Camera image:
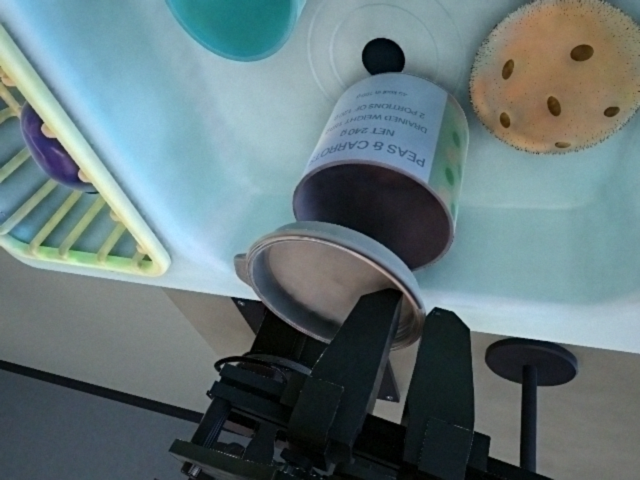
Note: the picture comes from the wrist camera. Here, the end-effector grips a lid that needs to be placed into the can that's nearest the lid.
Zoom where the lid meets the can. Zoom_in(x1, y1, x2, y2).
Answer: zoom_in(200, 100, 530, 430)
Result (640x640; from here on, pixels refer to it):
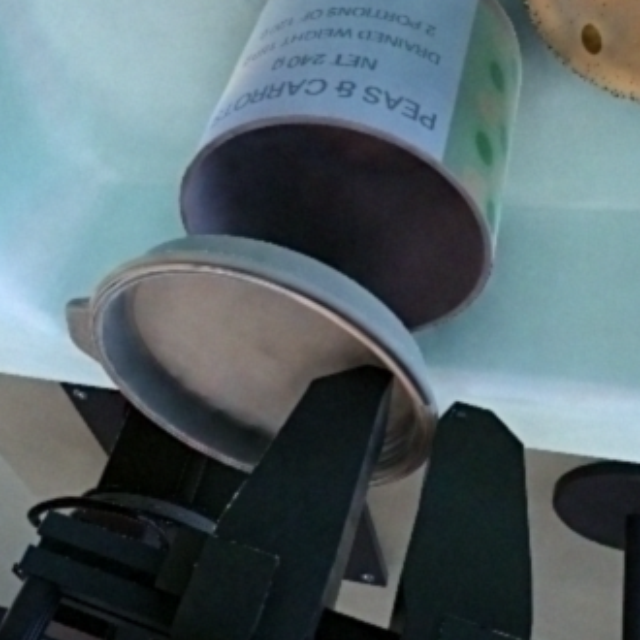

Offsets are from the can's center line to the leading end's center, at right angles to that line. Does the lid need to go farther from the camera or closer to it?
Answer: Closer to the camera, by 2.4 mm.

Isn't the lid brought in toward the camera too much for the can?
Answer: No

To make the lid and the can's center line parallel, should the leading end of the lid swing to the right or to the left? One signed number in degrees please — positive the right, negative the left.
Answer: -4

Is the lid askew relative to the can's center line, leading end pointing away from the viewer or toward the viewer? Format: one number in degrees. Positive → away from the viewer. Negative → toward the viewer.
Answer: +1
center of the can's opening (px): (328,240)
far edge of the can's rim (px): (301,321)
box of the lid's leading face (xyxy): [123, 233, 429, 442]
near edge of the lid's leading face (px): (298,250)
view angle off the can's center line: 50 degrees
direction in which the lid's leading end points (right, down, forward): [0.36, -0.72, 0.59]
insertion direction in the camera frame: [0.29, -0.75, 0.59]
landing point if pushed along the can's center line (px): (305,241)
